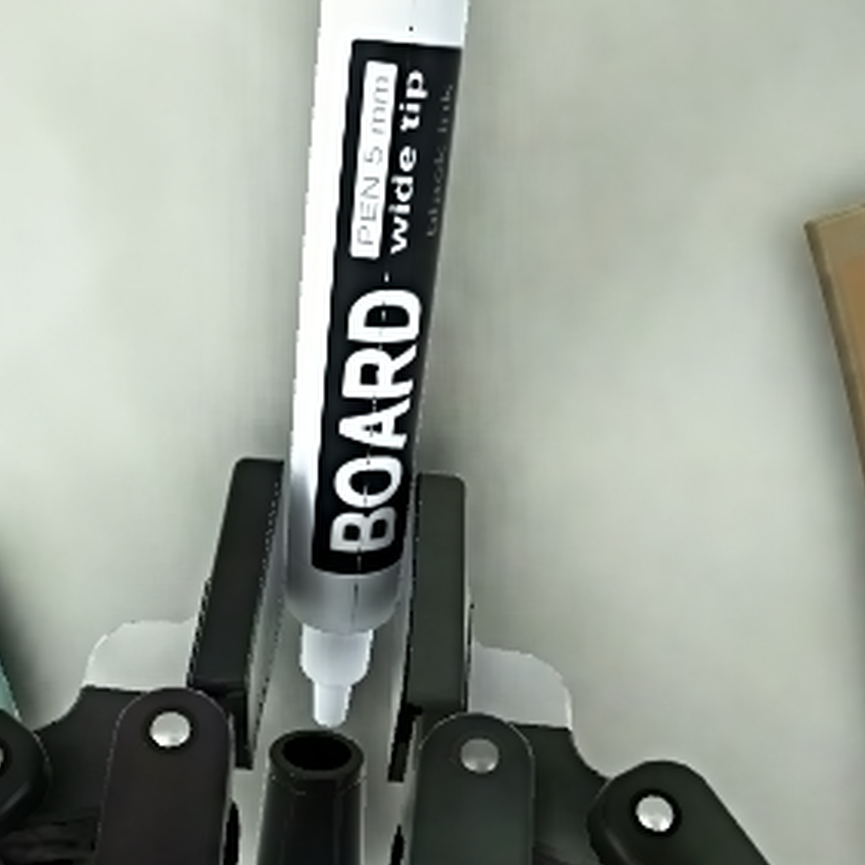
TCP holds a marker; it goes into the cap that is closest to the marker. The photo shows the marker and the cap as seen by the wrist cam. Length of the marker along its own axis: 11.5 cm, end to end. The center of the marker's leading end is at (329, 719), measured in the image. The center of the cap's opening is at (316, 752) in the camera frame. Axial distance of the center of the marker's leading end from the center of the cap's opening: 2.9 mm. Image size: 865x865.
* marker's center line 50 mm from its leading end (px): (354, 445)
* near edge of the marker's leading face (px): (328, 730)
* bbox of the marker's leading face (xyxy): [313, 709, 345, 730]
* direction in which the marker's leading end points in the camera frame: [-0.08, 0.87, 0.48]
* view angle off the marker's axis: 47°
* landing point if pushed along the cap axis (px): (328, 734)
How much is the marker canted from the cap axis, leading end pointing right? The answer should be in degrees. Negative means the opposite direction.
-1
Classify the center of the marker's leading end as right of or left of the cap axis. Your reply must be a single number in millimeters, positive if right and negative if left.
1.6
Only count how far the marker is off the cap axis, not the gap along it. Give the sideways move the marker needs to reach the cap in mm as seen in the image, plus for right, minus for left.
-1.6 mm
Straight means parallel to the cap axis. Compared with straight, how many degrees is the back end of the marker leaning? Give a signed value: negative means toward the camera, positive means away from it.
-13°
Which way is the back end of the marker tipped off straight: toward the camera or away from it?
The back end is tipped toward the camera.
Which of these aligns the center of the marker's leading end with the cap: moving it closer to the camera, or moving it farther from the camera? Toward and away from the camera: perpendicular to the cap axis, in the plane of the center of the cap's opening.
closer
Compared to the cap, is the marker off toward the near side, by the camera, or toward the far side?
Toward the far side, 5.9 mm.
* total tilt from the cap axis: 13°
